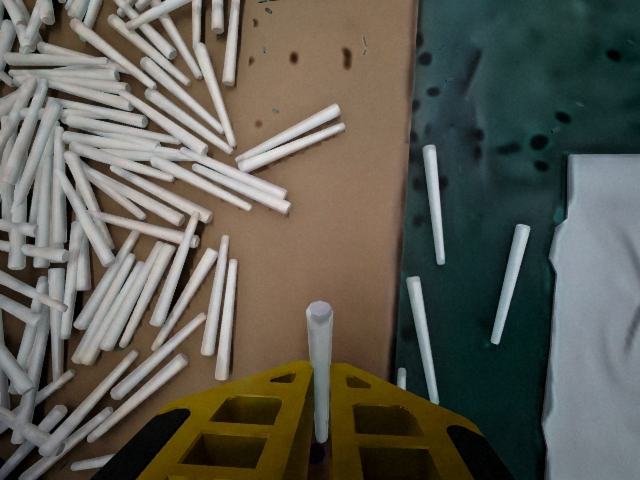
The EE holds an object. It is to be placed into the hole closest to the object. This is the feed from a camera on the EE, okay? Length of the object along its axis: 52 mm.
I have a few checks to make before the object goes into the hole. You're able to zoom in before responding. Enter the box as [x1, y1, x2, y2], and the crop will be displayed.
[280, 340, 420, 480]
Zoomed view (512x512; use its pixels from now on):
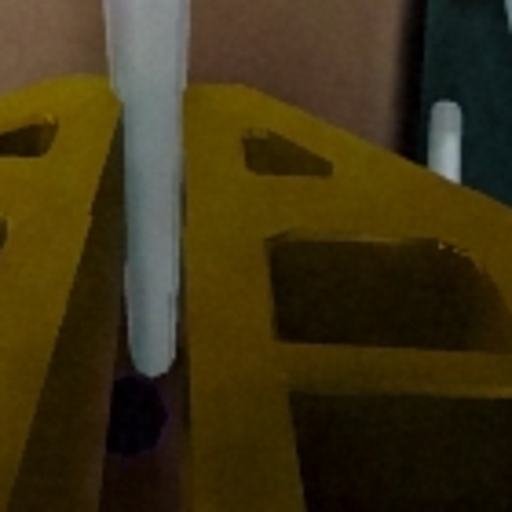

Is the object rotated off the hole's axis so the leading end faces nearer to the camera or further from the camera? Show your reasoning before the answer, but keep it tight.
If it were straight, the object would be seen about 34° from end-on
It's seen about 29° from end-on
Its rear end leans 34 - 29 = 5° nearer to the camera, so its leading end points further from the camera
So: further

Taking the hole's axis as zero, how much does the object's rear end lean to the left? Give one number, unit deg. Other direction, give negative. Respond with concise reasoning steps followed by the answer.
Leading end at (152, 360)
30 mm back along its center line: (149, 118)
If it were straight, that would be at (146, 87)
The difference has a component of 1.3 px to the right
At about 14.53 px/mm, that's 1.3 / 14.53 = 0.1 mm
Its rear end leans asin(0.1 / 30) = 0° that way
So: 0

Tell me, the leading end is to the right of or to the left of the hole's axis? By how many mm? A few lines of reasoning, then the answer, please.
Leading end at (152, 360), hole at (126, 415)
Gap along the axis ≈ 1.0 mm
Pushed straight in, it lands at (152, 368)
Its miss has a component of 27.4 px to the right
Scale that way ≈ 12.63 px/mm
Offset = 27.4 / 12.63 = 2.2 mm
So: 2.2 mm right

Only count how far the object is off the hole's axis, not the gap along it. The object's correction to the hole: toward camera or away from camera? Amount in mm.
Toward camera, 3.8 mm.
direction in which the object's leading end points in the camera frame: [0.01, 0.84, 0.54]
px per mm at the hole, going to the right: 12.8
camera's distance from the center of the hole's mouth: 11.9 cm
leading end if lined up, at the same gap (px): (126, 407)
